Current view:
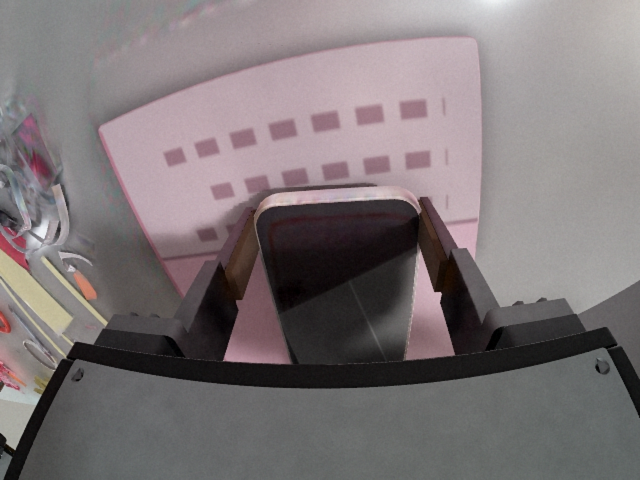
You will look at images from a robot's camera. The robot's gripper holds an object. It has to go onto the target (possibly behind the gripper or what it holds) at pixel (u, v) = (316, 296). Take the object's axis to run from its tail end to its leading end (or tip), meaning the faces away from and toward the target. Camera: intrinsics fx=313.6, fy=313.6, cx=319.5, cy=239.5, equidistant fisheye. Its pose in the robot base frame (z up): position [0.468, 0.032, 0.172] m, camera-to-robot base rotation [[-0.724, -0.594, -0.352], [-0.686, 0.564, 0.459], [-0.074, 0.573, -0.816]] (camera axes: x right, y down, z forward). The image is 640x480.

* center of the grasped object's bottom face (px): (345, 313)
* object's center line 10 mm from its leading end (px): (345, 326)
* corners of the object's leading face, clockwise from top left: (254, 193), (417, 183), (397, 380), (302, 382)
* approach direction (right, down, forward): [0.07, -0.57, 0.82]
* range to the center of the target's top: 21.0 cm
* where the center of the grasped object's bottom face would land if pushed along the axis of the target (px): (345, 288)
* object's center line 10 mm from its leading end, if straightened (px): (345, 326)
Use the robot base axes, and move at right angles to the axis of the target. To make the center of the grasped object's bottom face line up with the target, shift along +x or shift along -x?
+x
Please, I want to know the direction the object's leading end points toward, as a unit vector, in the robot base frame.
[-0.01, 0.03, -1.00]
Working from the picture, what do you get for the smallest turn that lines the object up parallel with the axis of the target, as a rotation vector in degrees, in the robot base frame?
[-2, -1, 0]
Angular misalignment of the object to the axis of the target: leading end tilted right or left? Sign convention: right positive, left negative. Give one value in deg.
-1
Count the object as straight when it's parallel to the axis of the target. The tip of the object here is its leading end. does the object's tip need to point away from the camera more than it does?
no
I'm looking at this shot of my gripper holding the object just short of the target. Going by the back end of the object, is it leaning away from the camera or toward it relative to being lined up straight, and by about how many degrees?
Toward the camera, 2°
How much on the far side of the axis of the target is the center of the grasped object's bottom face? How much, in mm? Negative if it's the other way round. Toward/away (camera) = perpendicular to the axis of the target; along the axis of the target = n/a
-9.3
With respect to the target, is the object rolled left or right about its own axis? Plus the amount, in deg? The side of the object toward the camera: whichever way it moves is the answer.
right, 5°
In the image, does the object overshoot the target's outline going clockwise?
Yes.
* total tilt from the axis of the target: 2°
